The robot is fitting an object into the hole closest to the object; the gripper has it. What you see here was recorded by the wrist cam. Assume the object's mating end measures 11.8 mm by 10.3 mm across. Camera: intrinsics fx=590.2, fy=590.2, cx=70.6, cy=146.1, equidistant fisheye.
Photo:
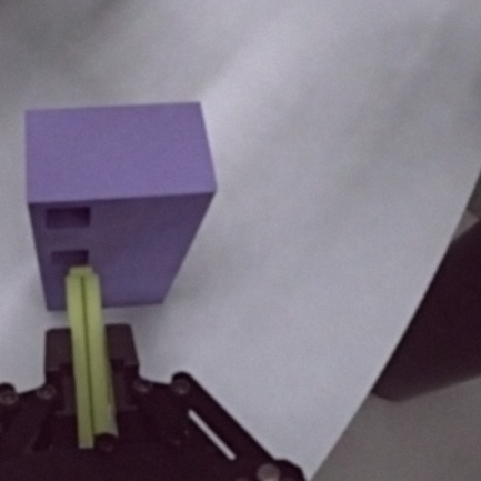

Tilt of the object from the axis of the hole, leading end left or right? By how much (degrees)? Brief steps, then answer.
Leading end at (80, 270)
50 mm back along its center line: (91, 426)
If it were straight, that would be at (90, 425)
The difference has a component of 0.5 px right
At about 3.36 px/mm, that's 0.5 / 3.36 = 0.1 mm
Its back end leans asin(0.1 / 50) = 0° that way
=> 0 degrees
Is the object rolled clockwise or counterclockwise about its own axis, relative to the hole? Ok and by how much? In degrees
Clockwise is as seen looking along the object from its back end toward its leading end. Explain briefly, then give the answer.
Across its leading end, its midline runs from (69, 271) to (91, 270)
Matched to the hole, that would run from (69, 271) to (91, 270)
So it's rolled about 0°
=> 0 degrees
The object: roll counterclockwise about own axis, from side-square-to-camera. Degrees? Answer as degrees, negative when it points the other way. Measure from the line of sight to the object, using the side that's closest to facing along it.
-1
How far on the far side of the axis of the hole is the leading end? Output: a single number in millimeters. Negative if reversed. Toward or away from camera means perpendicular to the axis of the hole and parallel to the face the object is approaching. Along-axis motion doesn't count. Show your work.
Leading end at (80, 270), hole at (69, 257)
Gap along the axis ≈ 2.3 mm
Pushed straight in, it lands at (80, 264)
Its miss has a component of 7.0 px away from the camera
Scale that way ≈ 1.05 px/mm
Offset = 7.0 / 1.05 = 6.7 mm
=> 6.7
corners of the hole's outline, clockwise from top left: (49, 251), (89, 249), (88, 264), (51, 266)
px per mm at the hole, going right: 3.2
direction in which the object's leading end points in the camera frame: [-0.06, -0.87, 0.50]
